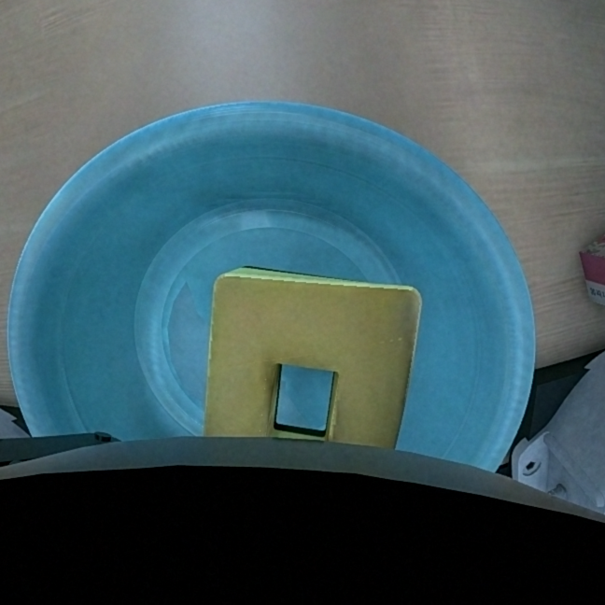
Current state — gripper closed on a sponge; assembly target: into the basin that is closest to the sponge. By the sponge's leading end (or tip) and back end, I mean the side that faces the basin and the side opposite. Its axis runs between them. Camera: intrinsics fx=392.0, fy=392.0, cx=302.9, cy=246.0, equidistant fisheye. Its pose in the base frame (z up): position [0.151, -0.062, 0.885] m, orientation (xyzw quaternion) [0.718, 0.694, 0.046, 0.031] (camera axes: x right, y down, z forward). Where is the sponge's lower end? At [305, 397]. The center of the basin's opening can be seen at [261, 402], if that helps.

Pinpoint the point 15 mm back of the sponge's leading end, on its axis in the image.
[301, 411]
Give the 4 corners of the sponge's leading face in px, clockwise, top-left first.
[237, 264], [405, 285], [365, 503], [219, 481]
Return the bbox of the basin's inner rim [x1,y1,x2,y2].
[44, 144, 495, 556]
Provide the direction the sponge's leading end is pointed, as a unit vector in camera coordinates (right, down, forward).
[0.08, 0.01, 1.00]
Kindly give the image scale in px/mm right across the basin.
2.3
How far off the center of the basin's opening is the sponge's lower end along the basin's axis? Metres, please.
0.010 m
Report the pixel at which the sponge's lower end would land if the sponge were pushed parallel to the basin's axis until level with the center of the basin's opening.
[304, 386]
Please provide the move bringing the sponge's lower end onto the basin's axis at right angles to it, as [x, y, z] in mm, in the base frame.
[7.7, -18.9, 0.0]
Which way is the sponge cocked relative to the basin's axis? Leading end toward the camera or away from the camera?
Away
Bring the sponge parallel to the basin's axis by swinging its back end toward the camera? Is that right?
No
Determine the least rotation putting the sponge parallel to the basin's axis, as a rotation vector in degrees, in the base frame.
[-6, 7, 0]
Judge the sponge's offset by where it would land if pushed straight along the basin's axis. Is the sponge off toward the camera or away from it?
toward
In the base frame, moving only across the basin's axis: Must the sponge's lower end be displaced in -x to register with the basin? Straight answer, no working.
No
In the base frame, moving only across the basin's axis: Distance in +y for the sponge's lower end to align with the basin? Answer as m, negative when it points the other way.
-0.019
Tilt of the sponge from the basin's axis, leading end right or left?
Right
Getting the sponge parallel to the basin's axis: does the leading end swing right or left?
Left
